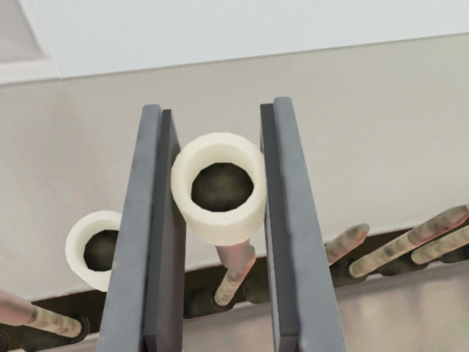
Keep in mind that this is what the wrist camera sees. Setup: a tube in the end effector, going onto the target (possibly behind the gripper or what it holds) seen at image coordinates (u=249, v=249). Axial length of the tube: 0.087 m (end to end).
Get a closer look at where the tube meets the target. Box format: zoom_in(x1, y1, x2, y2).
zoom_in(180, 190, 280, 290)
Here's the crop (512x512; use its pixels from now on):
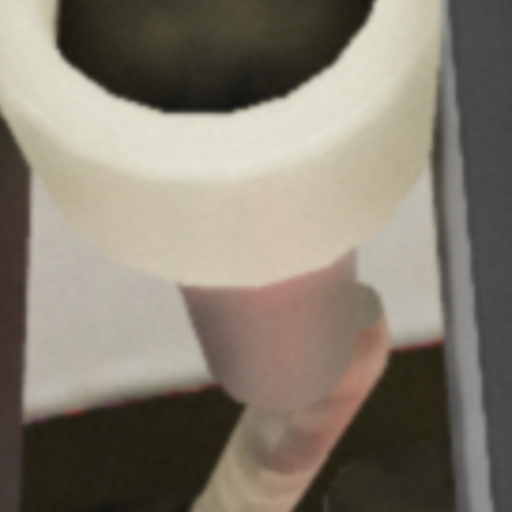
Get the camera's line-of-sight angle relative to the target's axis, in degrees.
15 degrees
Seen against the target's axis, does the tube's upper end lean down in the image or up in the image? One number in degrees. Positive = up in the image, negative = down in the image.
-2
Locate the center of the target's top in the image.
[358, 306]
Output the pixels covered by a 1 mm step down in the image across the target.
12.4
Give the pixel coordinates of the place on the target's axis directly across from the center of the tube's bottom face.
[366, 291]
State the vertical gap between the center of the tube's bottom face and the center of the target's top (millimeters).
4.9 mm
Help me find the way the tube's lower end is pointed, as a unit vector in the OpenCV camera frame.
[0.04, 0.36, 0.93]
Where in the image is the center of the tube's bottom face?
[278, 332]
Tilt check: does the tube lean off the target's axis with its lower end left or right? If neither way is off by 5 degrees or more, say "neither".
right
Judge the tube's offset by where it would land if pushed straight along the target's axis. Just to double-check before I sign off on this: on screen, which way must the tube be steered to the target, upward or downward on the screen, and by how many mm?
Upward, 3.4 mm
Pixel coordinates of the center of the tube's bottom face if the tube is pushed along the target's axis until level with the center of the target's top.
[272, 346]
